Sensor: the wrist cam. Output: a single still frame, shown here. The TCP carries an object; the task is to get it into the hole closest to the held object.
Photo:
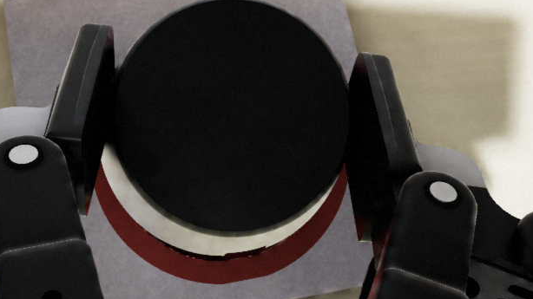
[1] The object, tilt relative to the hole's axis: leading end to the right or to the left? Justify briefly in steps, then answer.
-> Leading end at (222, 130)
30 mm back along its center line: (230, 117)
If it were straight, that would be at (224, 102)
The difference has a component of 6.1 px to the right
At about 4.87 px/mm, that's 6.1 / 4.87 = 1.3 mm
Its top leans asin(1.3 / 30) = 2° that way, so its leading end points to the left
Answer: left
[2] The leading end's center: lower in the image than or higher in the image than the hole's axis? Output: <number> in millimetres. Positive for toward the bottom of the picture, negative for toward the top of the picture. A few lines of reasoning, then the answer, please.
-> Leading end at (222, 130), hole at (220, 150)
Gap along the axis ≈ 34.4 mm
Pushed straight in, it lands at (220, 153)
Its miss has a component of 2.3 px toward the bottom of the picture
Scale that way ≈ 3.23 px/mm
Offset = 2.3 / 3.23 = 0.7 mm
Answer: +0.7
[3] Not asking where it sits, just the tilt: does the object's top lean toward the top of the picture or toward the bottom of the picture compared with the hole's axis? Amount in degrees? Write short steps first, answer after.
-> Leading end at (222, 130)
30 mm back along its center line: (230, 117)
If it were straight, that would be at (224, 102)
The difference has a component of 15.7 px toward the bottom of the picture
At about 4.74 px/mm, that's 15.7 / 4.74 = 3.3 mm
Its top leans asin(3.3 / 30) = 6° that way, so its leading end points toward the top of the picture
Answer: down, 6°
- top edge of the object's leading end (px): (223, 10)
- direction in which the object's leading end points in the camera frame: [-0.06, 0.09, 0.99]
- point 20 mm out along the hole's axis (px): (221, 138)
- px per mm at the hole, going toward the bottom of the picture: 3.2
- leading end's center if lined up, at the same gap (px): (222, 128)
